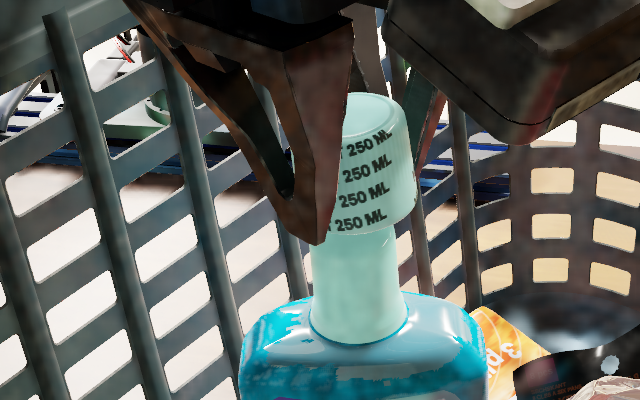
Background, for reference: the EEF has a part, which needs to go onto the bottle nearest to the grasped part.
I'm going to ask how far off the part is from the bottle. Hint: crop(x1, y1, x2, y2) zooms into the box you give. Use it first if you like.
crop(250, 50, 460, 260)
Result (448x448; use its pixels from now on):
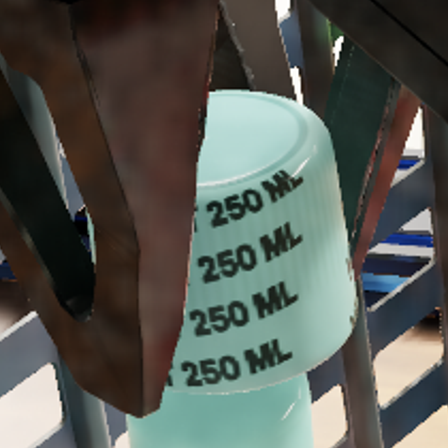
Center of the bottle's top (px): (216,385)
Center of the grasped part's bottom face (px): (231,331)
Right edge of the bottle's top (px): (308,378)
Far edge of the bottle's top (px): (212,335)
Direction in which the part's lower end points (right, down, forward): [0.14, 0.85, 0.51]
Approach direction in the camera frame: [0.08, 0.83, 0.54]
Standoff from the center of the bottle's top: 5.6 mm
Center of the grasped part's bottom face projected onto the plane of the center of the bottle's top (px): (234,366)
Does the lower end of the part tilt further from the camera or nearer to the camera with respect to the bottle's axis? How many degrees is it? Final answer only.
2.1° nearer
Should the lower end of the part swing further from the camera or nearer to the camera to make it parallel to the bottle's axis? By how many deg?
2.1° further
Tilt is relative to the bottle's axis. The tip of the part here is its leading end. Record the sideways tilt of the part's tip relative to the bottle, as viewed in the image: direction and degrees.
Right, 3.2°
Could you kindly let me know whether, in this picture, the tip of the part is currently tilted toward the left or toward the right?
The tip is tilted toward the right.
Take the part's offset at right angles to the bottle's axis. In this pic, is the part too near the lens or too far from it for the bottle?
Too far
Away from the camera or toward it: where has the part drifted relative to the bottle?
Away from it
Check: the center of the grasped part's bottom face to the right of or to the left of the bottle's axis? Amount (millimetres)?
2.6 mm right
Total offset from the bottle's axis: 4.8 mm
